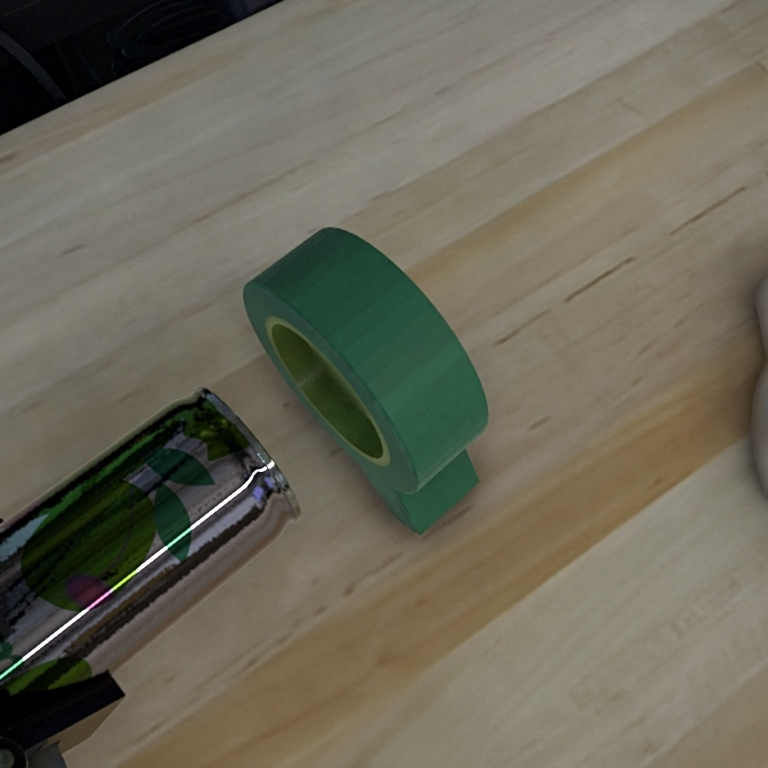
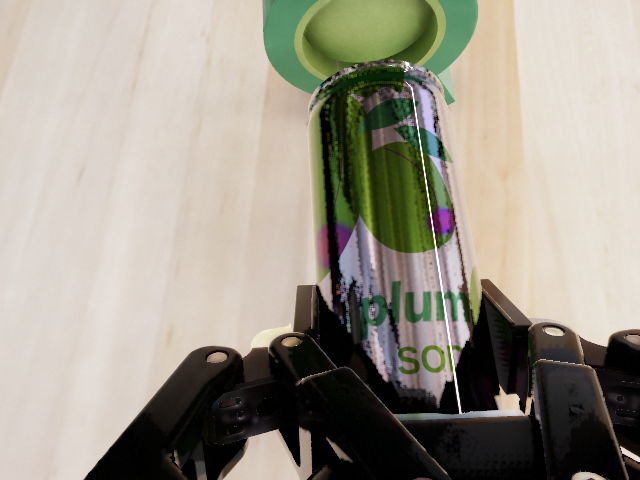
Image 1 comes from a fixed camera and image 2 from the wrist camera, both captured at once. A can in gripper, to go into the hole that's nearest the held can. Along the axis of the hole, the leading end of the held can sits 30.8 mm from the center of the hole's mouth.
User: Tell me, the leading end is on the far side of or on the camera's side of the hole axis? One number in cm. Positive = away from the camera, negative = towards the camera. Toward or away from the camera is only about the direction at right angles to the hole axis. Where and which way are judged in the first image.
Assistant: 0.0

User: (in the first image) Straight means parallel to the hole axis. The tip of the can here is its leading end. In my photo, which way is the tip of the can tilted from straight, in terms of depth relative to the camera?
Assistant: Away from the camera

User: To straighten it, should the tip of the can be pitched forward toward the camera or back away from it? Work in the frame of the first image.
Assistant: The tip should be pitched forward toward the camera.

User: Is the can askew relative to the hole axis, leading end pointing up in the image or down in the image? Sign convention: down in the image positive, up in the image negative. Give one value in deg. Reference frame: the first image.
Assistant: 1.3
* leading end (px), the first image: (249, 452)
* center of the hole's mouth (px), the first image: (326, 392)
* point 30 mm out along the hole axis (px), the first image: (252, 452)
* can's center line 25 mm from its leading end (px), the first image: (183, 503)
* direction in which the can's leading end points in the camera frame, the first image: [0.74, -0.58, 0.33]
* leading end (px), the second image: (375, 106)
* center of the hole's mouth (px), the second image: (369, 40)
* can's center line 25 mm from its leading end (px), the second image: (381, 163)
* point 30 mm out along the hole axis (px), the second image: (376, 105)
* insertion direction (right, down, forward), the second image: [-0.06, -0.95, 0.31]
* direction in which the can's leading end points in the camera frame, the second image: [-0.06, -0.93, 0.36]
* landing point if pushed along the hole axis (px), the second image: (367, 40)
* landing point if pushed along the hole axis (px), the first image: (324, 391)
